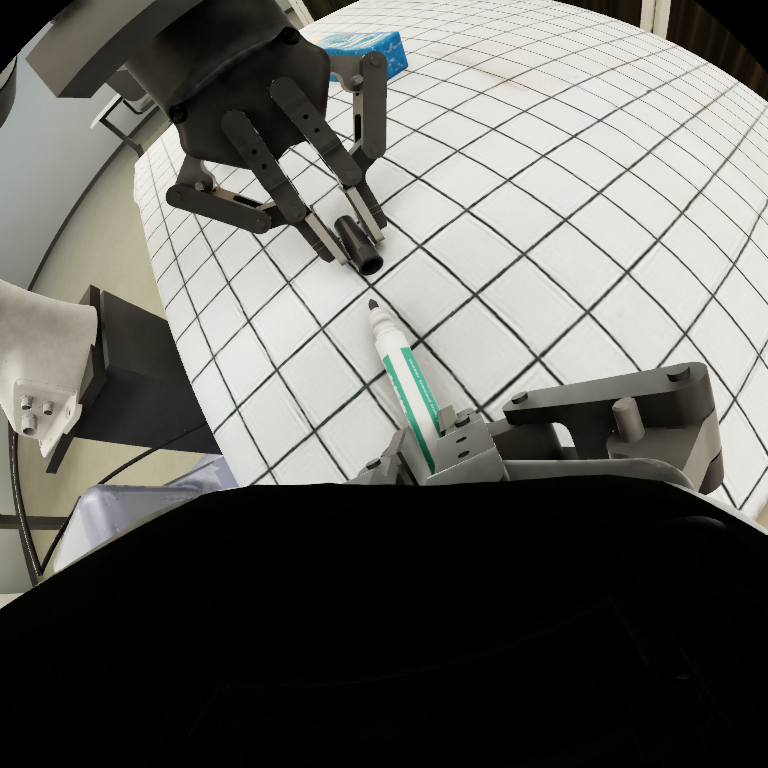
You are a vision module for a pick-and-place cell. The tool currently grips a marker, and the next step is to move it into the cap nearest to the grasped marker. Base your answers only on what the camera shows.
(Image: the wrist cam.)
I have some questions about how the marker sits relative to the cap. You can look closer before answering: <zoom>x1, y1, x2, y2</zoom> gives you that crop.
<zoom>290, 230, 420, 360</zoom>
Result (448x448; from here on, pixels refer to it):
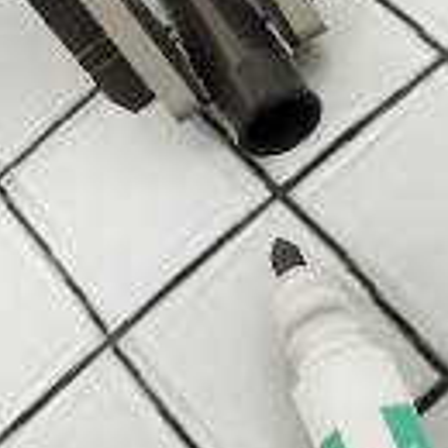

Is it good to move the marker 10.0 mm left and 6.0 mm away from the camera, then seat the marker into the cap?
Not yet. That move goes the wrong way. Tilt the marker's back end 4° right, pivoting on its leading end. Move the marker 10.0 mm right and 6.0 mm away from the camera. Then guide it straight in.

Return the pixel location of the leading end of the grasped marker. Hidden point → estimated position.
[277, 239]

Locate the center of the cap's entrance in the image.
[281, 124]

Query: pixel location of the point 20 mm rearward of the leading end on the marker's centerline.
[326, 342]

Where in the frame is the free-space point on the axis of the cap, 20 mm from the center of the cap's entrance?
[334, 208]

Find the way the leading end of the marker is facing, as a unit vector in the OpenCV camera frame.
[-0.37, -0.86, 0.35]

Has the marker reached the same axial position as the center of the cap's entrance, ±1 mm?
No

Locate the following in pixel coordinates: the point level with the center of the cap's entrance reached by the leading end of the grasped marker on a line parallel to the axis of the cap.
[217, 137]

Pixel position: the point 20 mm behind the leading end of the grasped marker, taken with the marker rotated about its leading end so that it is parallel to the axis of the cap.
[335, 338]
